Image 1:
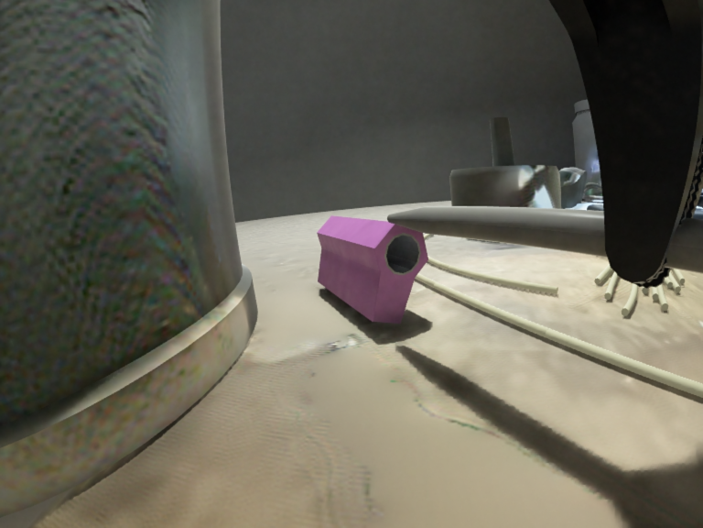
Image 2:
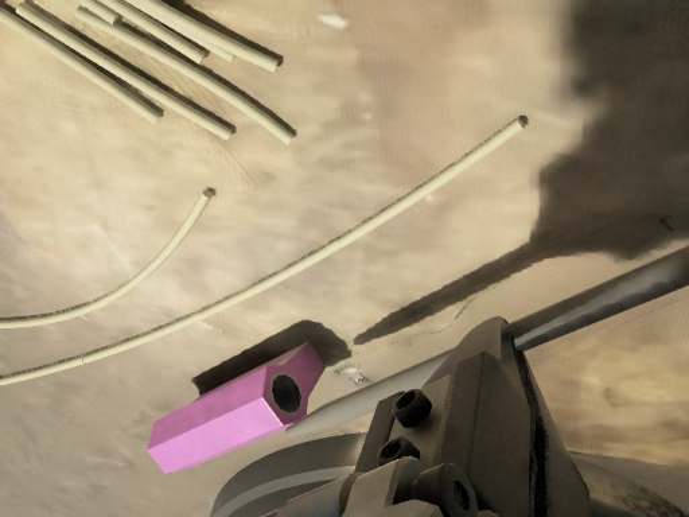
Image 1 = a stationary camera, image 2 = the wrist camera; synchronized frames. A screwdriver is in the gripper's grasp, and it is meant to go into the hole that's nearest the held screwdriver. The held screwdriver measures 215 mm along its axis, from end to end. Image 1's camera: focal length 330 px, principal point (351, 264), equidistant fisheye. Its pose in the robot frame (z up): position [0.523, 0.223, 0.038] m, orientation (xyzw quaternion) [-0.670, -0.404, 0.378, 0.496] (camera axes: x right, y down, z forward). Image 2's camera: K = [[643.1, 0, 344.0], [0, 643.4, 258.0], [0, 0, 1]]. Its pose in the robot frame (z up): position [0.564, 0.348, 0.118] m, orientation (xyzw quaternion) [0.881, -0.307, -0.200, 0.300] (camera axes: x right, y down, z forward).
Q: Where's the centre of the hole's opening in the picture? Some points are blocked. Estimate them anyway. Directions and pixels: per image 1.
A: (403, 254)
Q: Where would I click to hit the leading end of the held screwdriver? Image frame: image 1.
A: (391, 218)
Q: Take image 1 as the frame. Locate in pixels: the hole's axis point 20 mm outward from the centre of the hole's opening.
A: (451, 267)
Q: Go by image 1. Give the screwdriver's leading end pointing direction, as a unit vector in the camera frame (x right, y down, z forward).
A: [-0.42, -0.14, 0.90]
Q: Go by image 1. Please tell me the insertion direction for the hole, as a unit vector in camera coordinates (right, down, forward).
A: [-0.39, -0.17, 0.91]
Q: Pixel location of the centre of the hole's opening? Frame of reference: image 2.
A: (286, 393)
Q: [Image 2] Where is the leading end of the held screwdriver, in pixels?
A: (289, 432)
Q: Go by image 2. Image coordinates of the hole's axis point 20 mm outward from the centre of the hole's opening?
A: (343, 367)
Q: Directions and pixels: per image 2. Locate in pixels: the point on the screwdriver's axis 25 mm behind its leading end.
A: (361, 402)
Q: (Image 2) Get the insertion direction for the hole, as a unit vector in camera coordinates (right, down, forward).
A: [-0.73, 0.42, 0.54]
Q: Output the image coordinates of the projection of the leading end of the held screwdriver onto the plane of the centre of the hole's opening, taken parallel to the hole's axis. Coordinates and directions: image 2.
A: (286, 433)
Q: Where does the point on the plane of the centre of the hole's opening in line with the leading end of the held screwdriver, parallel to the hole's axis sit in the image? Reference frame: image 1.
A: (389, 218)
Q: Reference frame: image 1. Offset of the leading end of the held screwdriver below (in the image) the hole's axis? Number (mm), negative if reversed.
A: -9
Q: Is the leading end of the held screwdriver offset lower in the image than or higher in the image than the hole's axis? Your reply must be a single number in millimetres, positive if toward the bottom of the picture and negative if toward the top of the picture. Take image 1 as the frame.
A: -9
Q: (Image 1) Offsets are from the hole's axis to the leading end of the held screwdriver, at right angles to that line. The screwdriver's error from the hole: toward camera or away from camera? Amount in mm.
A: Toward camera, 6 mm.
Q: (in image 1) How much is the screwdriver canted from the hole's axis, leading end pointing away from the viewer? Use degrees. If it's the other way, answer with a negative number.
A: -1.4
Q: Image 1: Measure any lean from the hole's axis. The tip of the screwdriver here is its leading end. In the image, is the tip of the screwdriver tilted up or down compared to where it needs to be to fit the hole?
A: down
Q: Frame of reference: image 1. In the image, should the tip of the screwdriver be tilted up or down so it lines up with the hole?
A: up
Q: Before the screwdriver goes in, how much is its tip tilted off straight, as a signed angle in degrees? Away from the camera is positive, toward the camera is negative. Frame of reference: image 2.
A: +2.2°
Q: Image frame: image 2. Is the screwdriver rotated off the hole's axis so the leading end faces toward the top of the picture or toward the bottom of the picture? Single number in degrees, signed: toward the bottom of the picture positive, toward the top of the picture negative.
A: 0.6
